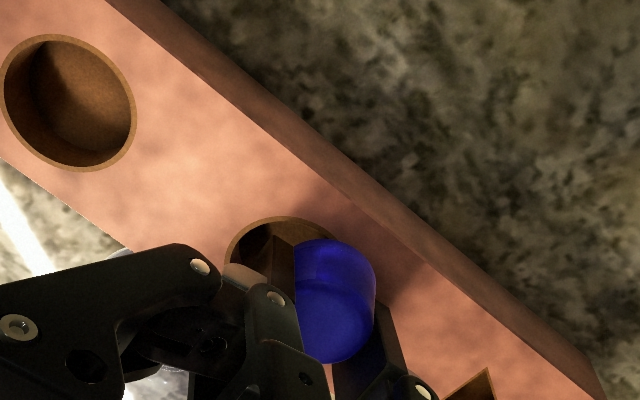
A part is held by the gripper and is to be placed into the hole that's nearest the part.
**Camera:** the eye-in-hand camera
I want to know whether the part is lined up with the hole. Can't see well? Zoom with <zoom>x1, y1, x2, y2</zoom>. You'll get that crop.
<zoom>110, 30, 480, 400</zoom>
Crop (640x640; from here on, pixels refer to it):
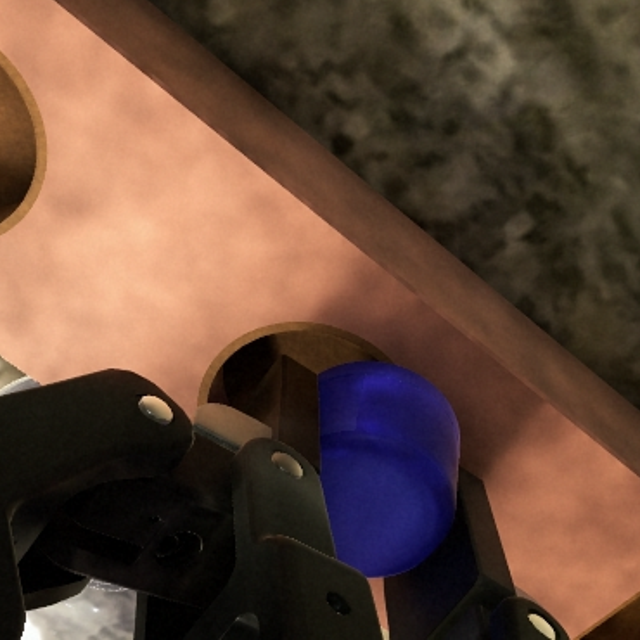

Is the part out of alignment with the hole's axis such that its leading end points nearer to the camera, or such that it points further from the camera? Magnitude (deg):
1° nearer
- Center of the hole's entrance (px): (307, 420)
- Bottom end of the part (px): (372, 435)
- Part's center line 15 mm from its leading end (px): (363, 488)
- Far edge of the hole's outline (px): (291, 500)
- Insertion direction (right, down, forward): [0.10, -0.44, 0.89]
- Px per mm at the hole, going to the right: 5.6
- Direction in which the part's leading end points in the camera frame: [0.10, -0.45, 0.89]

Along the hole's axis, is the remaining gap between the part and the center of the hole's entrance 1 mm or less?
Yes
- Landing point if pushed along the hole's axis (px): (372, 433)
